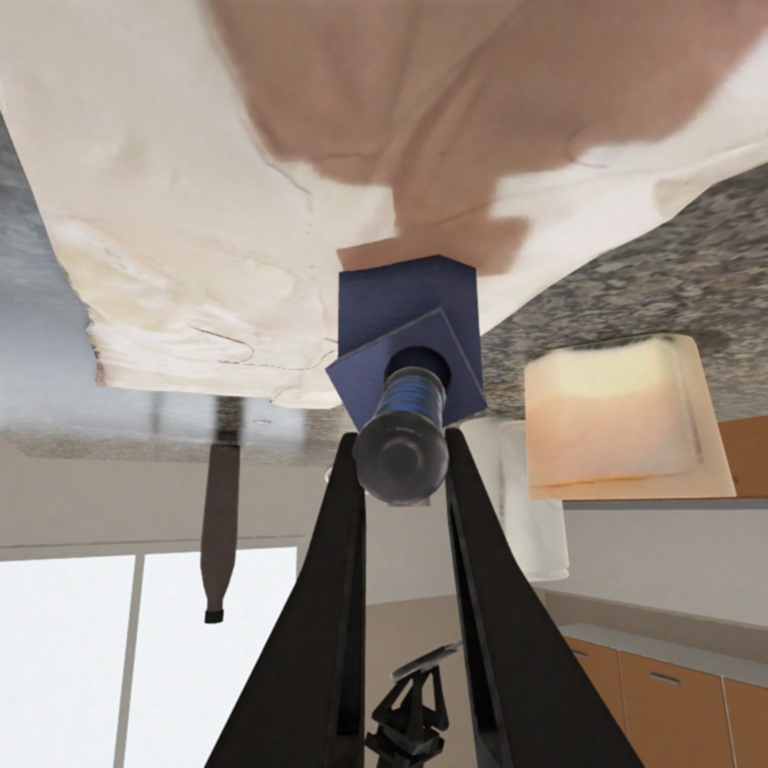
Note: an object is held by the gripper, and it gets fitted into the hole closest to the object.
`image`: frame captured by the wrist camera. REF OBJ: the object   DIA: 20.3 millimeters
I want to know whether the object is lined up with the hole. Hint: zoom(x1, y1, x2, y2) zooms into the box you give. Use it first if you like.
zoom(300, 320, 520, 540)
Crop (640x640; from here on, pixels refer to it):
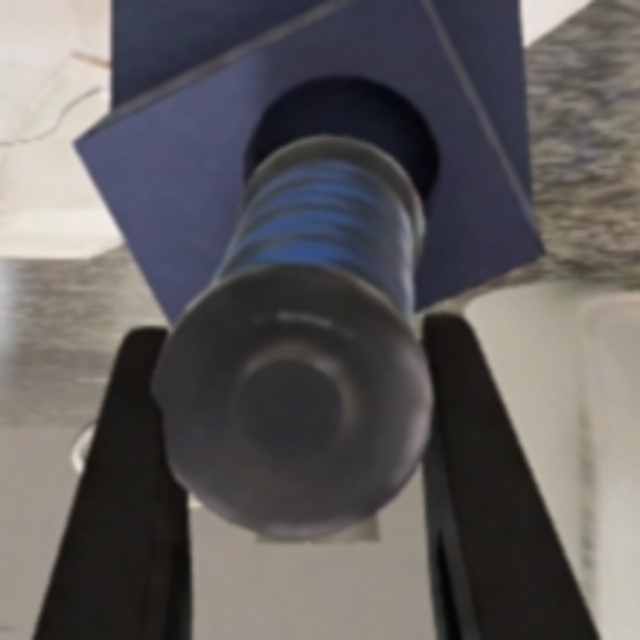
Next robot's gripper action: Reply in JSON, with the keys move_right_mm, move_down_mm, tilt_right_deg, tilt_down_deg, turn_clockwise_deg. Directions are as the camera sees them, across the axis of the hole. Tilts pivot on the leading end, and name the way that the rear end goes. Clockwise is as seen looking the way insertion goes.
{"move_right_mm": 0.2, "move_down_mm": -2.2, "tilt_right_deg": -1, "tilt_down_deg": 1, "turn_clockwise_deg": 0}
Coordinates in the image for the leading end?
(330, 225)
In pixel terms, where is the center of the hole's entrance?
(341, 172)
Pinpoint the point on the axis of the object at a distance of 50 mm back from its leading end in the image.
(297, 374)
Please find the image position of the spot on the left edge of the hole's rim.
(242, 170)
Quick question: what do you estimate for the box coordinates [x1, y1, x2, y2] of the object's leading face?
[239, 134, 423, 313]
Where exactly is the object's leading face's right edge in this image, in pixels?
(423, 227)
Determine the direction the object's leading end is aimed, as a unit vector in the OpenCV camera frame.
[0.11, -0.20, 0.97]
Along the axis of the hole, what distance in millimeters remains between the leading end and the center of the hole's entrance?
Hard to tell from nearly end-on: roughly 2 to 20 mm. A side view would settle it.
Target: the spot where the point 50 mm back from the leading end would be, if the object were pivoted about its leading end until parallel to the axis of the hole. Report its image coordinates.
(288, 385)
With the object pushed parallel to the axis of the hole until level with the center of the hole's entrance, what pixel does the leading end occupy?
(339, 190)
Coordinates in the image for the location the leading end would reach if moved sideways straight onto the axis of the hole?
(332, 205)
